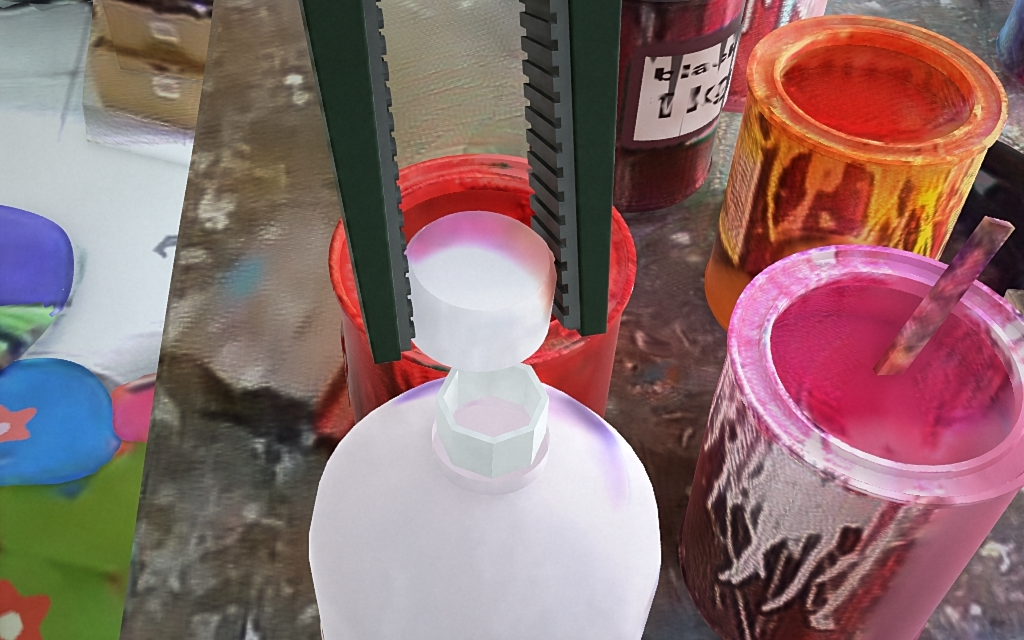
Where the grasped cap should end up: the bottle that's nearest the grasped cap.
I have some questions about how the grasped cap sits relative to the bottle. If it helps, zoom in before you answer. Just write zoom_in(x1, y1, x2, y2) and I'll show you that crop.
zoom_in(290, 170, 620, 500)
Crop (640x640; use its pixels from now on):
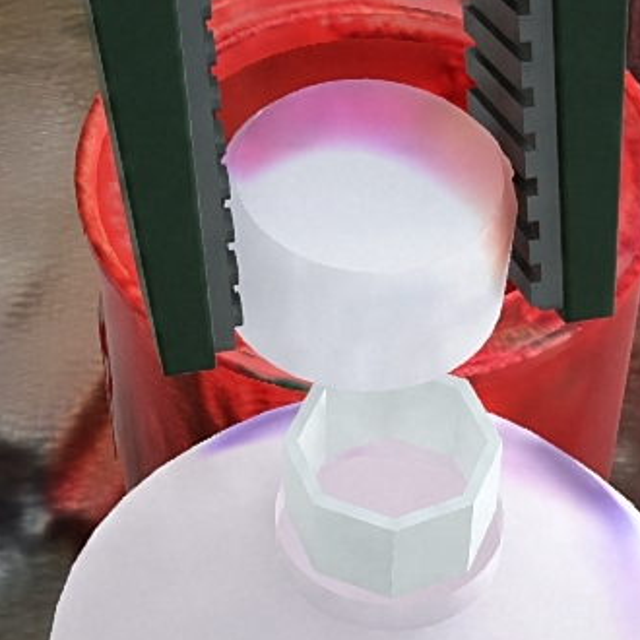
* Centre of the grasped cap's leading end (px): [361, 280]
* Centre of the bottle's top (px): [392, 440]
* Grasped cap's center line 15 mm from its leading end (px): [368, 179]
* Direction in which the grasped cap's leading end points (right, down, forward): [-0.07, 0.61, 0.79]
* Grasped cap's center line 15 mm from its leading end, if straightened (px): [363, 171]
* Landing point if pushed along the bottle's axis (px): [359, 403]
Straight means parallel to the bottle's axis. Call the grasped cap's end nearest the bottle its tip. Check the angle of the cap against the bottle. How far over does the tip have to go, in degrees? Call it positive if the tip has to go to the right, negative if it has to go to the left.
+2°
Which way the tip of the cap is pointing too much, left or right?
It points too much to the left.
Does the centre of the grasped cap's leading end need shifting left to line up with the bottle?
No
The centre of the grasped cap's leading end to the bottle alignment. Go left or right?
Right
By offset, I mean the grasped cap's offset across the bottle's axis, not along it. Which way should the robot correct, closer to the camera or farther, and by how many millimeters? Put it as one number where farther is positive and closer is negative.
-5 mm
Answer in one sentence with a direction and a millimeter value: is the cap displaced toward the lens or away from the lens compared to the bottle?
It is displaced 5 mm away from the lens.
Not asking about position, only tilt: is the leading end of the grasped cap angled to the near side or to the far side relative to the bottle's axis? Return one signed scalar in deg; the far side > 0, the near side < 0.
4
